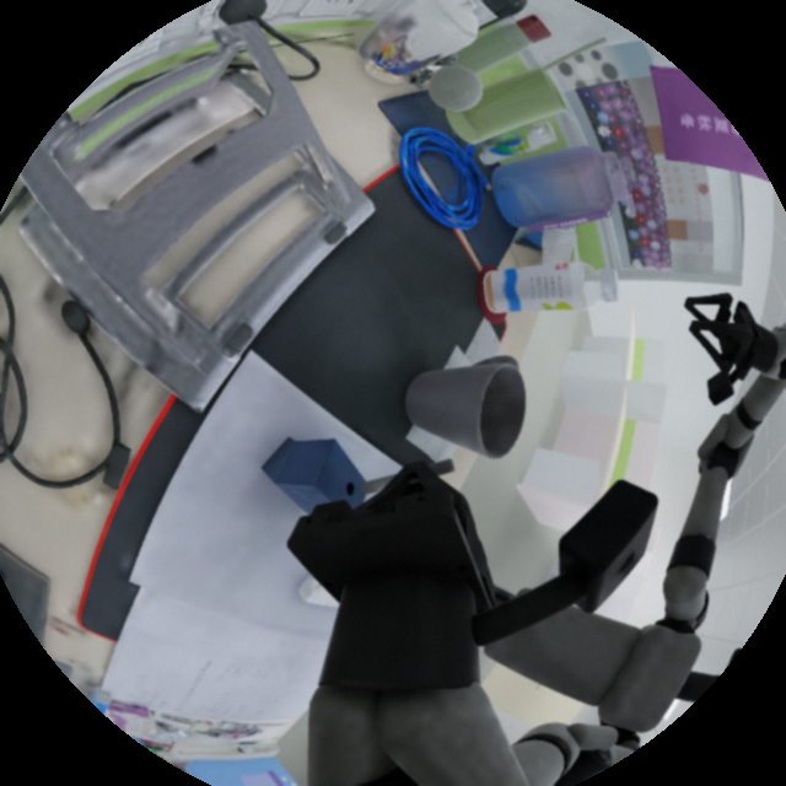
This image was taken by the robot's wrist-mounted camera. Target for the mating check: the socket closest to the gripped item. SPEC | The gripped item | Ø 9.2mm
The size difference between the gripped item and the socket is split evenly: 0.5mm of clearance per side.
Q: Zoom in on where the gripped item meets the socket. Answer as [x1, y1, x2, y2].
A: [290, 410, 420, 540]
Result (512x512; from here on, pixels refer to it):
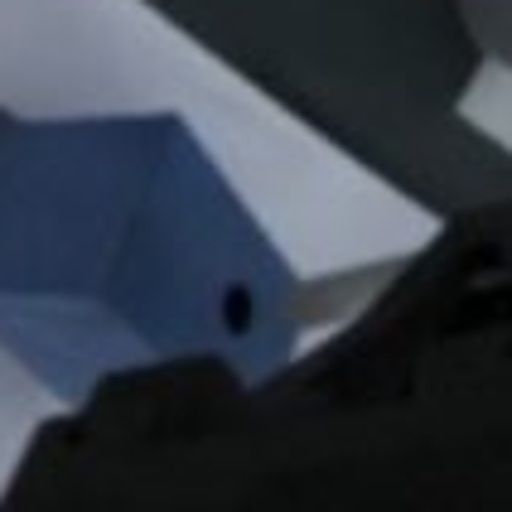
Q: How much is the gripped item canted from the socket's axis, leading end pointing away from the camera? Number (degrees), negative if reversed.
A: -5.2
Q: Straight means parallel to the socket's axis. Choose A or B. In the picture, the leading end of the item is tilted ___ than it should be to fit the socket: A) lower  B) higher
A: A
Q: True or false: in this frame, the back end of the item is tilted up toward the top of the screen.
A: True
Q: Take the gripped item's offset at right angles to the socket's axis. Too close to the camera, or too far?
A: Too far.
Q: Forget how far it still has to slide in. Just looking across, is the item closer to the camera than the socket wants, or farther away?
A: farther away
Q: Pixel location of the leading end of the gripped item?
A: (292, 308)
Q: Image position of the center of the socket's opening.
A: (238, 308)
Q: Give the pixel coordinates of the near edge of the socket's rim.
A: (223, 308)
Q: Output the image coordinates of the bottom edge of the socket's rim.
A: (237, 336)
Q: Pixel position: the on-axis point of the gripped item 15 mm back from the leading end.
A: (368, 289)
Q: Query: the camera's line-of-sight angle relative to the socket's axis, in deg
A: 58.6 degrees
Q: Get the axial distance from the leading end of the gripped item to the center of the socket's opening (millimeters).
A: 9.8 mm
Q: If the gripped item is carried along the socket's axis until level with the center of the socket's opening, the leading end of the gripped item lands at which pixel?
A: (245, 307)
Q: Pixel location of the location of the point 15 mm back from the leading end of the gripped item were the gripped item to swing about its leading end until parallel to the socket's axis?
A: (367, 309)
